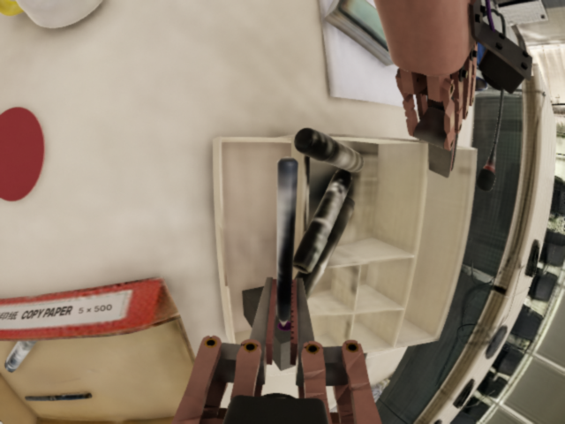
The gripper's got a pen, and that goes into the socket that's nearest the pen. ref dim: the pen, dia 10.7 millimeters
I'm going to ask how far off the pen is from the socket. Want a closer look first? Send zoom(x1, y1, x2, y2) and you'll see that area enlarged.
zoom(220, 250, 320, 350)
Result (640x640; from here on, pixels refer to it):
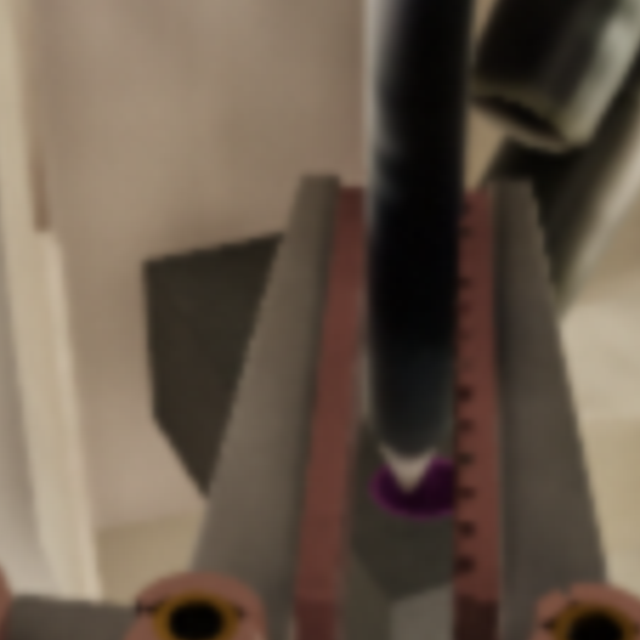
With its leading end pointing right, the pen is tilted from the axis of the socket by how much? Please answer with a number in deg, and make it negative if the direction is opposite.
0
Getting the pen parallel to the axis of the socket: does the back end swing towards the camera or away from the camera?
Away
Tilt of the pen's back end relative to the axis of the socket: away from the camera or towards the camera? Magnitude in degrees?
Towards, 22°
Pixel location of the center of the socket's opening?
(422, 486)
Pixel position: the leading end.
(407, 488)
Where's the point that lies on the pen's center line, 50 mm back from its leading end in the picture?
(414, 256)
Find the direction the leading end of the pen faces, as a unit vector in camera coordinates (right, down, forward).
[-0.01, 0.82, 0.57]
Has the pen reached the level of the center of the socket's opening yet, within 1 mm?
Yes
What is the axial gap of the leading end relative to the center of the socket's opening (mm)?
0.3 mm
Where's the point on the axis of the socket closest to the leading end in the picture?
(422, 485)
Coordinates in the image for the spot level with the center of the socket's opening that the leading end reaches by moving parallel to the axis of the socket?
(407, 489)
